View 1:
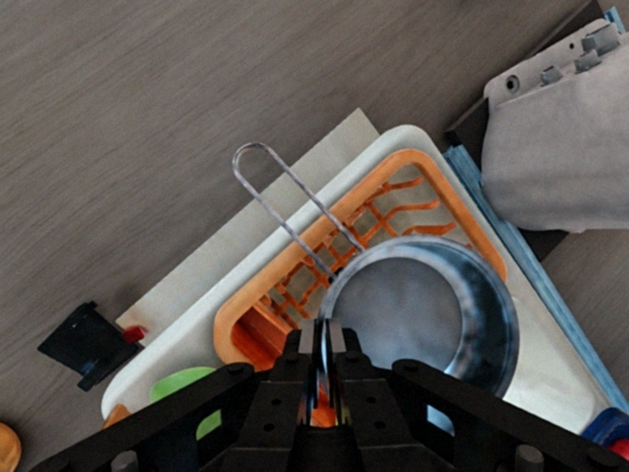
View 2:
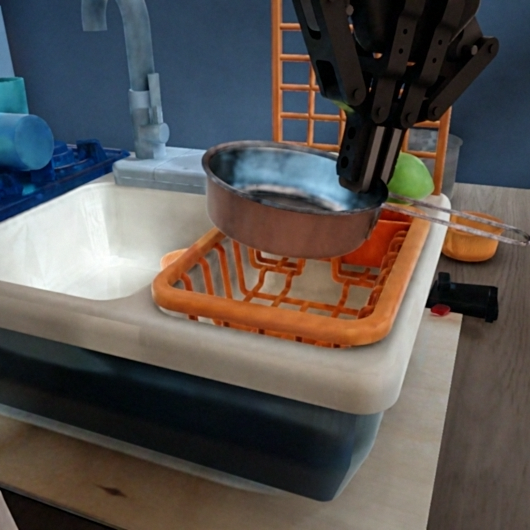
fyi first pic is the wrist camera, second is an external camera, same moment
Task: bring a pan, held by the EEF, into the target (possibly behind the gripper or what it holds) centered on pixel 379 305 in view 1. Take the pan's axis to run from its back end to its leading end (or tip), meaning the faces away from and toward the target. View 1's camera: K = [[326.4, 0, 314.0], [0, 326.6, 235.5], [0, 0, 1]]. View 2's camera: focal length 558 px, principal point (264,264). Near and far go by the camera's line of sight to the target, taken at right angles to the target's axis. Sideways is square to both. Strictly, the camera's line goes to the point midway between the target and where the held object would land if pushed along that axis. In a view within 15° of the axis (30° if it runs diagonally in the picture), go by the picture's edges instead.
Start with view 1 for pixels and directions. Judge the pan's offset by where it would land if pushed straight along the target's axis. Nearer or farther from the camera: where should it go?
nearer

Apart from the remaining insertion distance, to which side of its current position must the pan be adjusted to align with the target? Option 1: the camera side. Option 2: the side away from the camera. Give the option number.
1

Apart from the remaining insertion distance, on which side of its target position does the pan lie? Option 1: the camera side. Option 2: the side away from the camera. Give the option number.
2

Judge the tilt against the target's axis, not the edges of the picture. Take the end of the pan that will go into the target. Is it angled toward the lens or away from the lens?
Away from the lens

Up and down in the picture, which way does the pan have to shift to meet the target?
Up

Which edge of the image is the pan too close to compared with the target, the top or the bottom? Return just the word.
bottom
